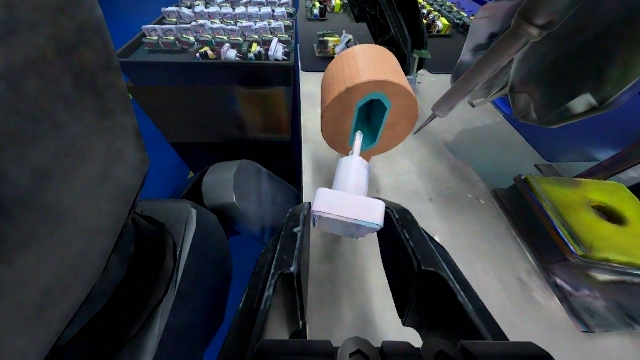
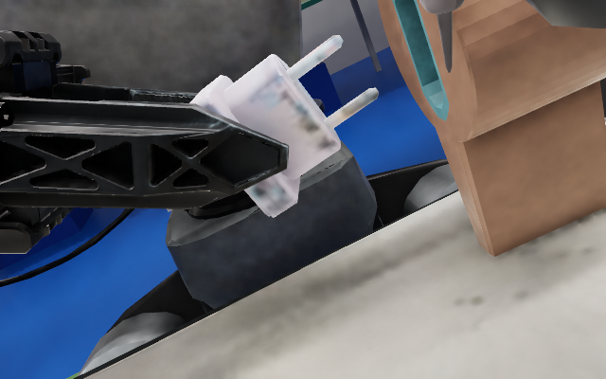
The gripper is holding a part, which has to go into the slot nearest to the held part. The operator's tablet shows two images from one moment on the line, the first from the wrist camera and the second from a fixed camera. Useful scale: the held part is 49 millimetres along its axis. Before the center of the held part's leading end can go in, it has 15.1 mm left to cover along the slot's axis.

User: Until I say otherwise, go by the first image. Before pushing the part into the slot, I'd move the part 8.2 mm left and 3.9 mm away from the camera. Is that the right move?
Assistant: Not yet. That move goes the wrong way. Tilt the part's tail end 16° right and 9° towards the camera, pivoting on its leading end. Move the part 8.2 mm right and 3.9 mm away from the camera. Then push it straight in.
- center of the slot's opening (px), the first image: (367, 126)
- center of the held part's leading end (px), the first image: (355, 142)
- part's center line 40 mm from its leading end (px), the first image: (343, 211)
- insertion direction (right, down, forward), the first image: [0.00, -0.81, 0.58]
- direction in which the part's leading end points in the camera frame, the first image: [0.22, -0.90, 0.37]
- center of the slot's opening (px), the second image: (419, 48)
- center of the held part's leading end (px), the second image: (359, 64)
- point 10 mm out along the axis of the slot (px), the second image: (385, 63)
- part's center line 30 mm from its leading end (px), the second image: (279, 122)
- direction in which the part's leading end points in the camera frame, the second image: [0.80, -0.52, -0.30]
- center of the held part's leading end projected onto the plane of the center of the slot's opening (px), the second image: (406, 43)
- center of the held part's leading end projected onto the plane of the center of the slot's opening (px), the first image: (353, 124)
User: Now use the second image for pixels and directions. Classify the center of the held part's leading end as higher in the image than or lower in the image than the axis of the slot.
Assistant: higher
